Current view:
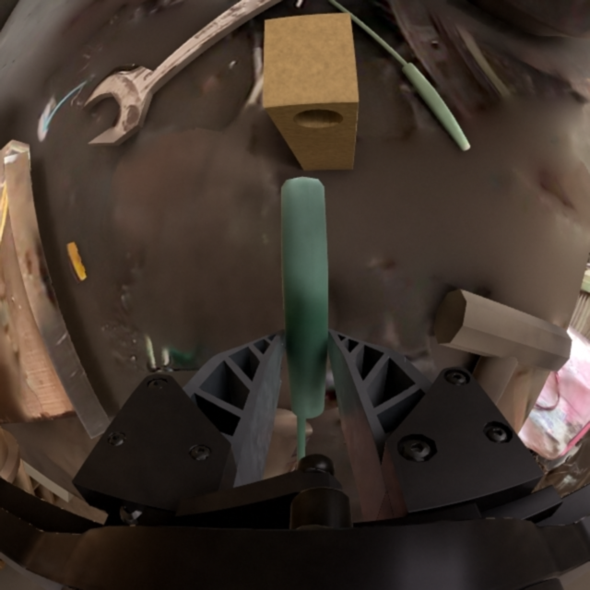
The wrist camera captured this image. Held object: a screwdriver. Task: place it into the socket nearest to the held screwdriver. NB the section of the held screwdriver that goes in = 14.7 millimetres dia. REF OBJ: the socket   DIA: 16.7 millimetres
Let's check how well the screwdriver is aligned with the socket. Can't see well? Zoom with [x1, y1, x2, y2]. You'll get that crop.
[160, 40, 480, 360]
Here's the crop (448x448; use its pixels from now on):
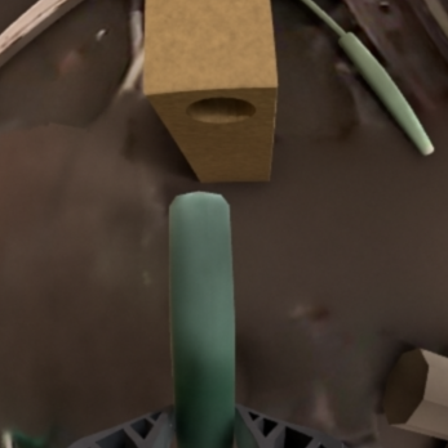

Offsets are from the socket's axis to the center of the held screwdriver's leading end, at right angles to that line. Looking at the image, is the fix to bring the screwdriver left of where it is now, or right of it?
The fix is to bring it right.

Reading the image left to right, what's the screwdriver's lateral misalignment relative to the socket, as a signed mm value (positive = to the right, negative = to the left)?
-5.6 mm

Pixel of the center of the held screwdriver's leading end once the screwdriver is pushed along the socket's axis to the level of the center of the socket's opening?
(197, 111)

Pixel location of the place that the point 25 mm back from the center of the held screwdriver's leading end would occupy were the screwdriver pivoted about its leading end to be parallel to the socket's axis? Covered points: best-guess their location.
(200, 297)

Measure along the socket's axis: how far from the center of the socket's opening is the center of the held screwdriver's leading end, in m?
0.0206 m

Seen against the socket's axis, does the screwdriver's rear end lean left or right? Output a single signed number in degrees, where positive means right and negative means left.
0

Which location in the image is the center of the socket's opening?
(220, 111)

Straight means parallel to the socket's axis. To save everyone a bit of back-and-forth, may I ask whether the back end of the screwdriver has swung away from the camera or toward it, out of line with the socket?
Away

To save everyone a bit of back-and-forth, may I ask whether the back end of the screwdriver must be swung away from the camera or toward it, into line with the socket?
Toward

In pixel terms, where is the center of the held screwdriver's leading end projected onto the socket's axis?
(223, 191)

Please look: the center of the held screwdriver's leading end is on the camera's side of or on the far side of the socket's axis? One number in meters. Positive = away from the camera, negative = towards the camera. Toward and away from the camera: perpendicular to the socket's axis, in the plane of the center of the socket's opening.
0.0000

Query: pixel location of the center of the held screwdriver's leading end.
(198, 191)
